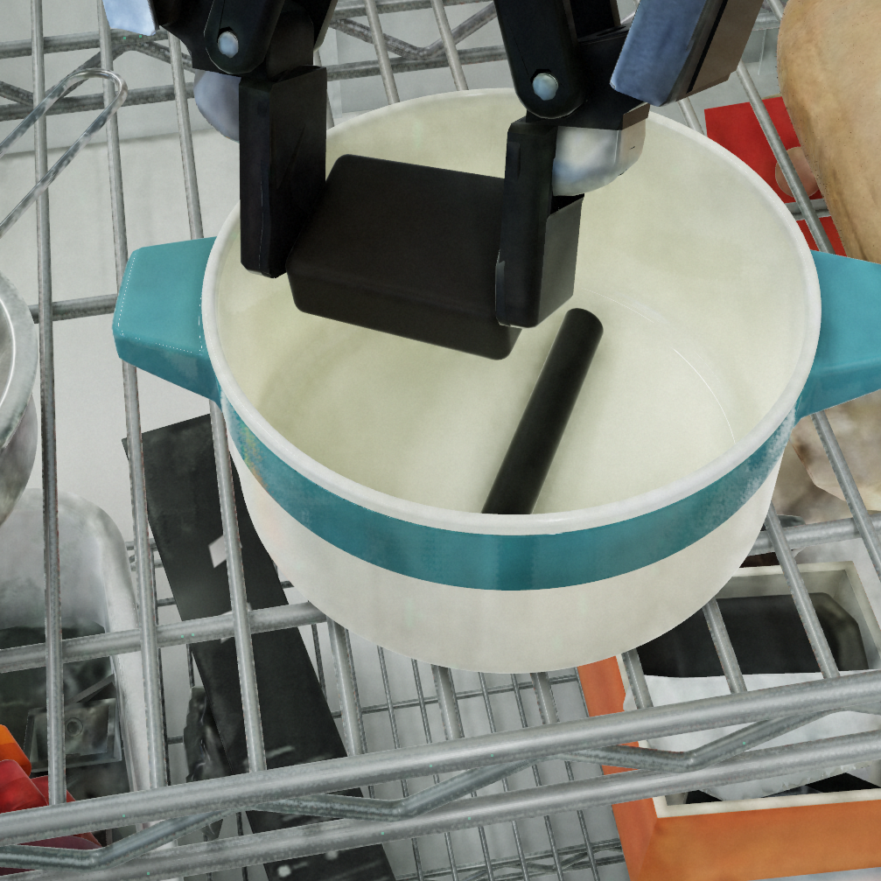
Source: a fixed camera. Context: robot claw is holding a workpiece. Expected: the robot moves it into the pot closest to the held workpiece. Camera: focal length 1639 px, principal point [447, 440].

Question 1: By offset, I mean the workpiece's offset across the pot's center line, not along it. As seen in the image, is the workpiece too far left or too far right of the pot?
Too far left

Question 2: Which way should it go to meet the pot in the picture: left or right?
Right

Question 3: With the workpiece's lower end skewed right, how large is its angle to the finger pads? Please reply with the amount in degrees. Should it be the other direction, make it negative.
-3

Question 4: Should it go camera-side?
No.

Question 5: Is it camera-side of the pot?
Yes.

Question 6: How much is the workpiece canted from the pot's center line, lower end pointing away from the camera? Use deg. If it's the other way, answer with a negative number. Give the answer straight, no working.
1

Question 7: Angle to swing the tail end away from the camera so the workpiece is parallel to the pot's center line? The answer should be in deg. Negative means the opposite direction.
1

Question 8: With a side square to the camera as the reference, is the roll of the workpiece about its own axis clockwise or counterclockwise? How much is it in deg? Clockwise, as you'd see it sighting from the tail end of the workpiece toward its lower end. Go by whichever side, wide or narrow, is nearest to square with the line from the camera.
Clockwise, 29°

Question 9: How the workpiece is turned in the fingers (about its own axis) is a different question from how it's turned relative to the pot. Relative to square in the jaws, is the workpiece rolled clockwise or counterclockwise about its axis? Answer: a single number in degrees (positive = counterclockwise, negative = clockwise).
1
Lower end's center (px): [426, 277]
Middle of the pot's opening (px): [512, 279]
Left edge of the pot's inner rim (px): [215, 281]
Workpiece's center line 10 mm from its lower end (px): [420, 241]
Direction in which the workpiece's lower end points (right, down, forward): [0.10, 0.63, 0.77]
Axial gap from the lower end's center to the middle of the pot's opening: 4.5 mm
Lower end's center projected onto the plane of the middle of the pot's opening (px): [427, 293]
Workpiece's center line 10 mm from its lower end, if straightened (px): [425, 240]
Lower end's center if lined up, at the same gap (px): [512, 263]
